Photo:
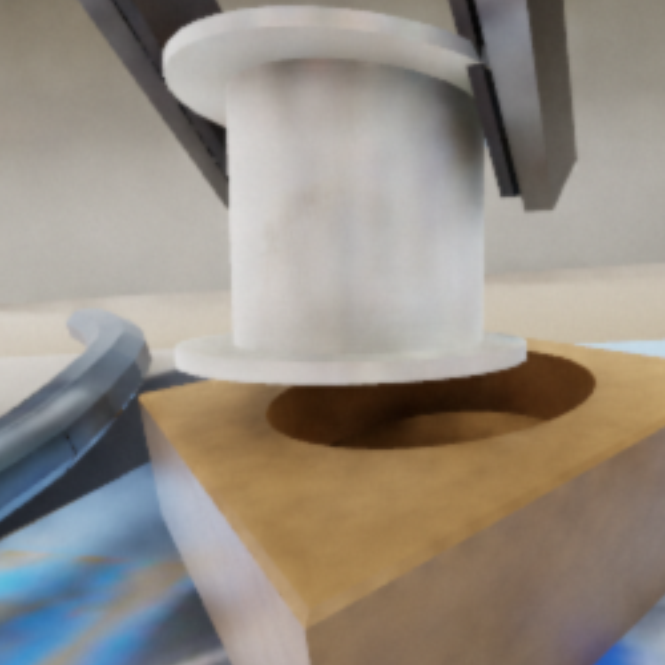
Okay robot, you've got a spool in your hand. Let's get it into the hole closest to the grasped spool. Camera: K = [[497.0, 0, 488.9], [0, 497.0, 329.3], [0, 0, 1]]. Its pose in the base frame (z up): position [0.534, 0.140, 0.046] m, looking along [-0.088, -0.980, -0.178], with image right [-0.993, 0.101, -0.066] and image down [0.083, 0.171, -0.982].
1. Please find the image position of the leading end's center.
[365, 353]
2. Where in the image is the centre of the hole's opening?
[435, 383]
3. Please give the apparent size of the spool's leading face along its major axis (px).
350 px
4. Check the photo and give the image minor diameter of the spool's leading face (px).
46 px
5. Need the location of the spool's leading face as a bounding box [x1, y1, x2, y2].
[176, 338, 526, 384]
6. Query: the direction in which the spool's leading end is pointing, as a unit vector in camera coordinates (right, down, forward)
[-0.01, 1.00, 0.08]
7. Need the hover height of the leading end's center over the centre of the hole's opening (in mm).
6 mm
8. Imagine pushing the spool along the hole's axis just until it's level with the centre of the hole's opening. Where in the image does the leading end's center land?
[369, 392]
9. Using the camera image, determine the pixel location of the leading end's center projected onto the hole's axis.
[432, 346]
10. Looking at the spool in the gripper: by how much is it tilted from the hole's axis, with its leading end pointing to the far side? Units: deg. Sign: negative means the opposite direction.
-4.7
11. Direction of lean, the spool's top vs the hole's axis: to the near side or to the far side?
far side
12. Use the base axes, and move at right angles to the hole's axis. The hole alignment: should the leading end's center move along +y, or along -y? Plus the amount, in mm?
-y, 1 mm
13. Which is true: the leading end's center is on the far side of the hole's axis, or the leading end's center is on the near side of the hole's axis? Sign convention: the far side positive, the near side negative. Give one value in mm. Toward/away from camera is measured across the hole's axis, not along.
0
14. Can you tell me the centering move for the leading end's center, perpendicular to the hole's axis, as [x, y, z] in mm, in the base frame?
[-10.4, -1.3, 0.0]
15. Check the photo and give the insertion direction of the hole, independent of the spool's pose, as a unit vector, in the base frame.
[0.00, 0.00, -1.00]
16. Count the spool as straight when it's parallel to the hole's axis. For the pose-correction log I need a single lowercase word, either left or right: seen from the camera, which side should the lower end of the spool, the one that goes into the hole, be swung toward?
right
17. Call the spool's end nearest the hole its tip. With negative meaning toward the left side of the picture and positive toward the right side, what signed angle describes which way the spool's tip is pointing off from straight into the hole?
-5.5°
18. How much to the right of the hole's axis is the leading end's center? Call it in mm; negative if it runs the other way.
-10
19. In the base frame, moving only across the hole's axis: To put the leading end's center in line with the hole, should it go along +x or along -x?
-x
